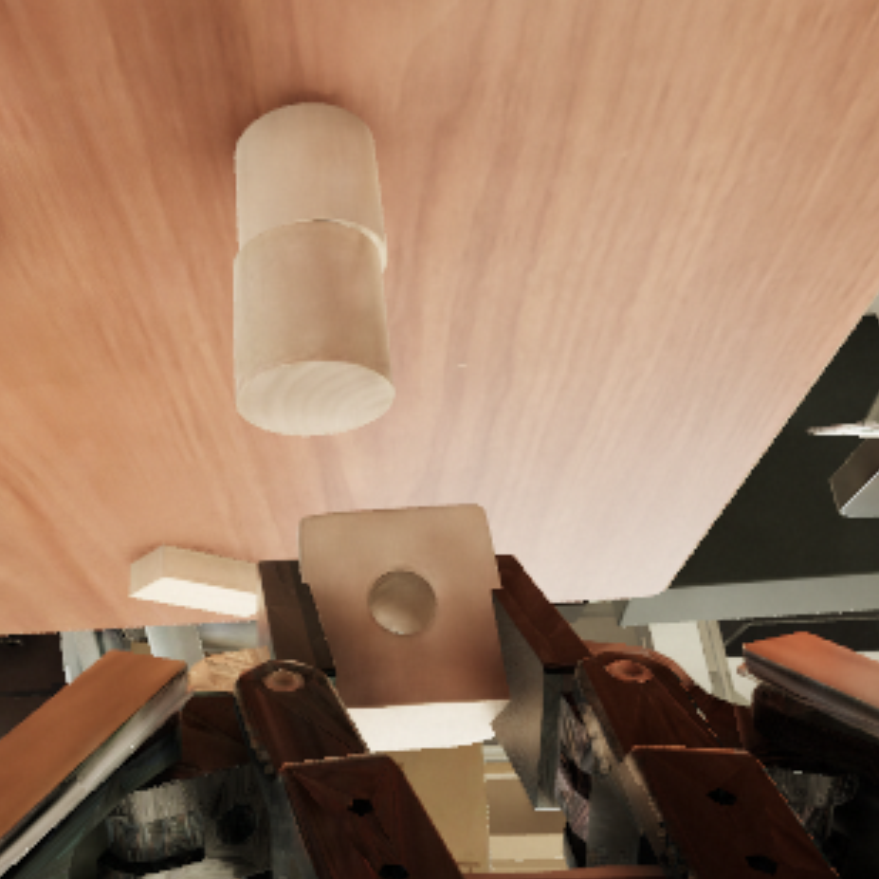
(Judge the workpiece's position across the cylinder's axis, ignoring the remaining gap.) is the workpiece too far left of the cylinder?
no
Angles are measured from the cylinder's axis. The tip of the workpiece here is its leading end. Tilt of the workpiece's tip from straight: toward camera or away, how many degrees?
Away, 2.2°
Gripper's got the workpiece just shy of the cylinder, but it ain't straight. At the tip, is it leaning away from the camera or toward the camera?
Away
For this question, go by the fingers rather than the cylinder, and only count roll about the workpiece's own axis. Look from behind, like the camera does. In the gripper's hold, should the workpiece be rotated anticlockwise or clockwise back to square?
It should be rotated clockwise by 5.4 degrees.
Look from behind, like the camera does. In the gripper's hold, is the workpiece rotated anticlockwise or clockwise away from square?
It's rotated anticlockwise by 5.4 degrees.
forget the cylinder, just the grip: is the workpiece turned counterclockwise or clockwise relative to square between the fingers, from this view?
counterclockwise
